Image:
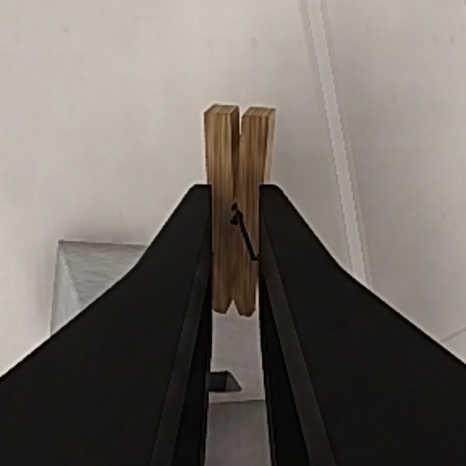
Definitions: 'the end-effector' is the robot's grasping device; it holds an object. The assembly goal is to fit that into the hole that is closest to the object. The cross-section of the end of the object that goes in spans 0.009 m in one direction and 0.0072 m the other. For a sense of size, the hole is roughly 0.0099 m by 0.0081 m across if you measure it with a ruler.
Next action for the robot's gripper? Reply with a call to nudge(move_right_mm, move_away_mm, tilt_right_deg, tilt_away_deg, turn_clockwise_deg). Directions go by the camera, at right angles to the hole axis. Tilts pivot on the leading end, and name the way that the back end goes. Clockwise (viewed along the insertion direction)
nudge(-2.1, 1.6, 7, 7, -33)

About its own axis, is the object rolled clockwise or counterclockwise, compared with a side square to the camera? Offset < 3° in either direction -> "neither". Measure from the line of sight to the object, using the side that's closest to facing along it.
Clockwise

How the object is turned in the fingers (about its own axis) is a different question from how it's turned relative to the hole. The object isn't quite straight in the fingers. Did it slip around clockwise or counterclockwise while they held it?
It slipped around clockwise, 13 degrees.

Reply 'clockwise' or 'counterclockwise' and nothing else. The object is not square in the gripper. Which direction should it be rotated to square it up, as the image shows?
counterclockwise

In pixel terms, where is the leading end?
(236, 306)

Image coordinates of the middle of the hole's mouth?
(212, 382)

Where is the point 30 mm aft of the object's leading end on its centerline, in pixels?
(240, 148)

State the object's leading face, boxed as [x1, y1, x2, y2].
[210, 295, 261, 318]

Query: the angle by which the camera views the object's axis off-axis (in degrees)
60°

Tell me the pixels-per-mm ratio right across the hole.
5.3

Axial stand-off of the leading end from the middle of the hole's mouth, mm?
17 mm

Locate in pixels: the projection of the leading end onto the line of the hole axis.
(225, 301)

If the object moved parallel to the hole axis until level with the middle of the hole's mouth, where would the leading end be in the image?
(222, 387)
